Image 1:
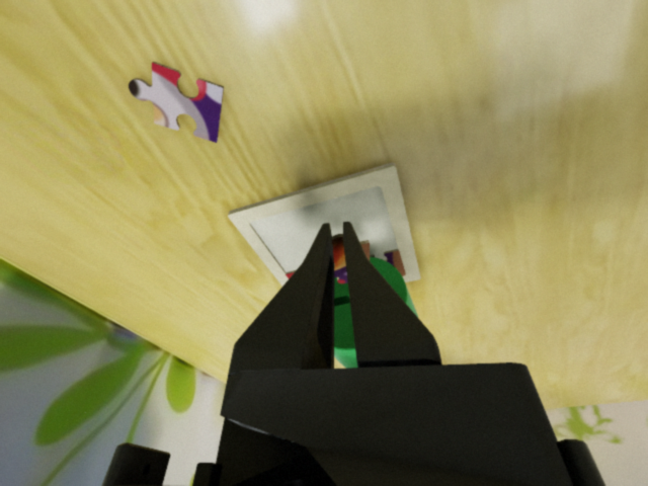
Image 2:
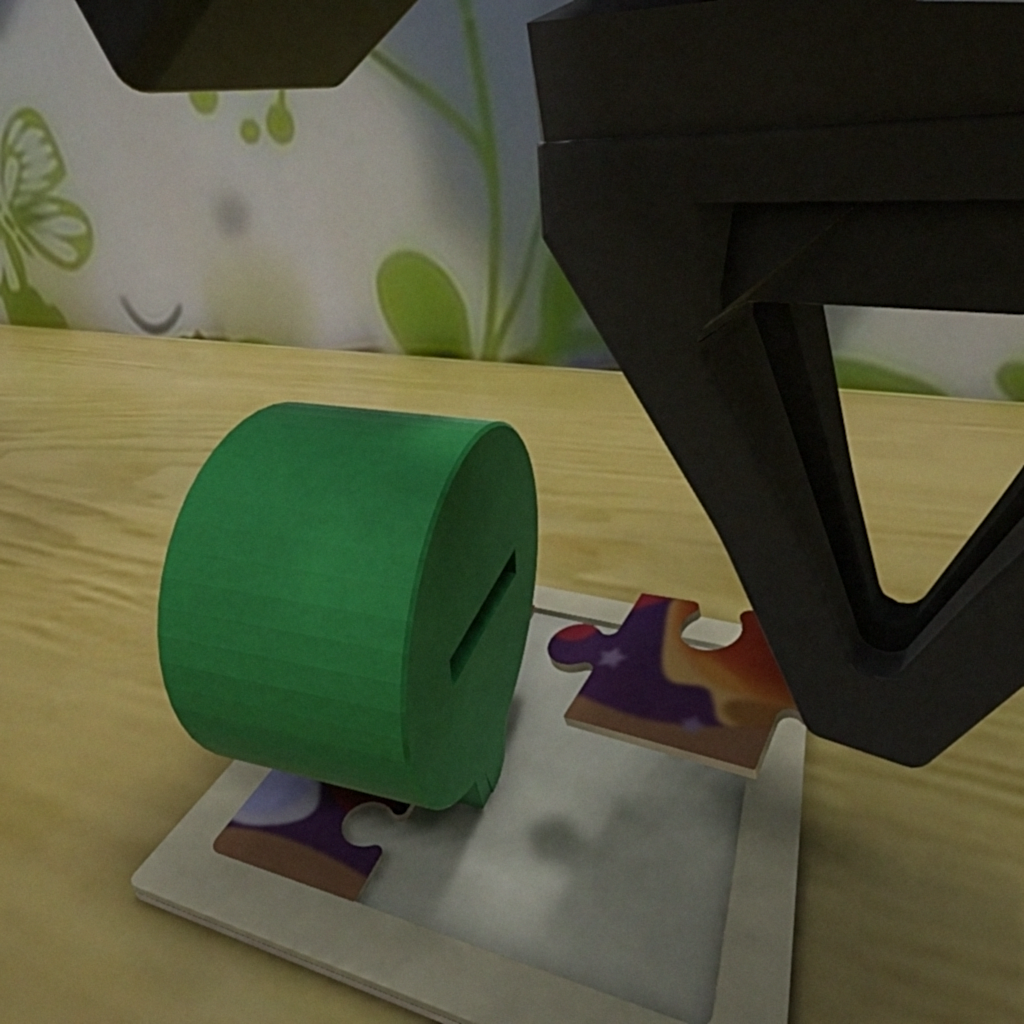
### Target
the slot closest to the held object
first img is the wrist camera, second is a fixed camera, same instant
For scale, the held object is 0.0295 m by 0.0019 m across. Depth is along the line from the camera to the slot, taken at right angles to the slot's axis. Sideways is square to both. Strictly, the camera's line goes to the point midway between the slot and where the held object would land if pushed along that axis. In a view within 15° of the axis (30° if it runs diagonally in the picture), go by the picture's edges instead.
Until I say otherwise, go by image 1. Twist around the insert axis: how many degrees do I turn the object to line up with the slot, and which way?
8°, clockwise
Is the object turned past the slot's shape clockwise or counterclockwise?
counterclockwise
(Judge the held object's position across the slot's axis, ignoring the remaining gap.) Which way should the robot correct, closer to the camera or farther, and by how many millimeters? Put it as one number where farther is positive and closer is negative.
-4.3 mm
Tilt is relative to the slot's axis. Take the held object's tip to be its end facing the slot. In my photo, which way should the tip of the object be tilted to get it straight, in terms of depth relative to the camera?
Toward the camera
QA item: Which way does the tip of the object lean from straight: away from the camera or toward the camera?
The tip leans 16° away from the camera.
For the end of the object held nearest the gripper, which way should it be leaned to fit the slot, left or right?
left
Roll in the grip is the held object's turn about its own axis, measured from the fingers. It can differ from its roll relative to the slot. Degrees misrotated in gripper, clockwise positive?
-9°
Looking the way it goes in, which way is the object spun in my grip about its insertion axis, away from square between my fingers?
Counterclockwise
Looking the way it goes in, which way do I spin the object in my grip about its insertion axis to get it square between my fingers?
Clockwise
